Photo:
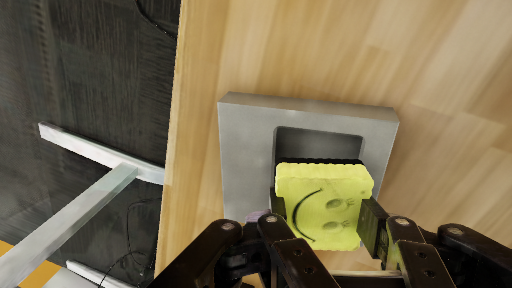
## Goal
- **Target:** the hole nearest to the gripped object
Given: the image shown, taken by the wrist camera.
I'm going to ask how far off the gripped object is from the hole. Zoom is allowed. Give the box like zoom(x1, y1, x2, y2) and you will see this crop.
zoom(220, 70, 430, 280)
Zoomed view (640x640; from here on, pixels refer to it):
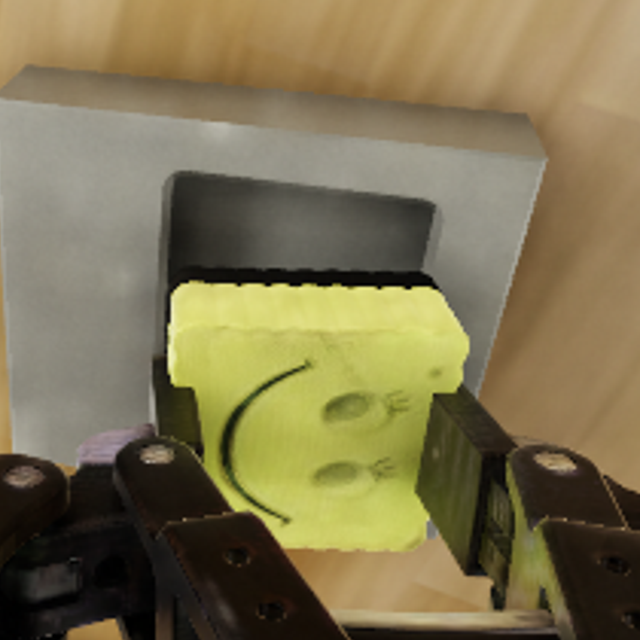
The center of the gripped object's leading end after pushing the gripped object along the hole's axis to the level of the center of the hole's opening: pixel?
[293, 340]
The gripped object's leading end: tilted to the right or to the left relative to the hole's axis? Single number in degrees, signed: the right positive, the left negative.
-13
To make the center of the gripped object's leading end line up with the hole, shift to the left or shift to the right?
left
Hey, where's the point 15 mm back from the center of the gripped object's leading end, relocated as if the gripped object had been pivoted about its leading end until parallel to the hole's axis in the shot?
[282, 429]
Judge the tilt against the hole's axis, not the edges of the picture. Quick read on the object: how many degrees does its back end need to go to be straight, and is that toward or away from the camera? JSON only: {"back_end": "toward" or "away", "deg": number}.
{"back_end": "away", "deg": 4}
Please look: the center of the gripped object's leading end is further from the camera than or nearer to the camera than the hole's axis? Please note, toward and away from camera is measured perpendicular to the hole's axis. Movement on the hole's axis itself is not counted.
further
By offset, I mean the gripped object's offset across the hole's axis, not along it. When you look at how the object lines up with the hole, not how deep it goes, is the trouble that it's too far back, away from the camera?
Yes
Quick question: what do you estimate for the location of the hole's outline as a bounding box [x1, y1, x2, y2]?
[152, 167, 448, 424]
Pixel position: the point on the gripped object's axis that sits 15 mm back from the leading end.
[302, 427]
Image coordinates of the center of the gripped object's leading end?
[288, 379]
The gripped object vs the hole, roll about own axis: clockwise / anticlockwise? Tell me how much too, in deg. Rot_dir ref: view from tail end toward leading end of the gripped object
0°
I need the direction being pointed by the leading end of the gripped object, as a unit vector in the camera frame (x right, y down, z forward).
[0.03, -0.43, 0.90]
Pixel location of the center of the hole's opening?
[284, 301]
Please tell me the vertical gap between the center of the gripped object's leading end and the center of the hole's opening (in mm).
13.1
